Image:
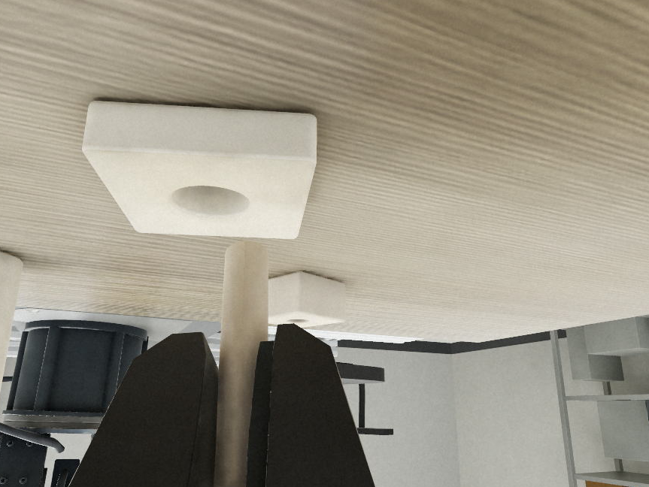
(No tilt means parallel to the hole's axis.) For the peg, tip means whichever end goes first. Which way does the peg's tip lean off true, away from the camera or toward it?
Away

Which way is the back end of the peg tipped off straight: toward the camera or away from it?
The back end is tipped toward the camera.

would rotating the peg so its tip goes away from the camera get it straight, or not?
no

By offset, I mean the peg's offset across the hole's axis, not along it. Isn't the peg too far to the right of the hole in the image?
Yes

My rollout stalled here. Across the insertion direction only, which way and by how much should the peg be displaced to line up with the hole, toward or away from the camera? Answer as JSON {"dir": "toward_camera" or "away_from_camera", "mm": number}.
{"dir": "away_from_camera", "mm": 7}

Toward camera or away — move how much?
7 mm away from the camera.

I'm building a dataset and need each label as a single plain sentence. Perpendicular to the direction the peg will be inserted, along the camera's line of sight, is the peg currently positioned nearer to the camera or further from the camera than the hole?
It is positioned nearer to the camera.
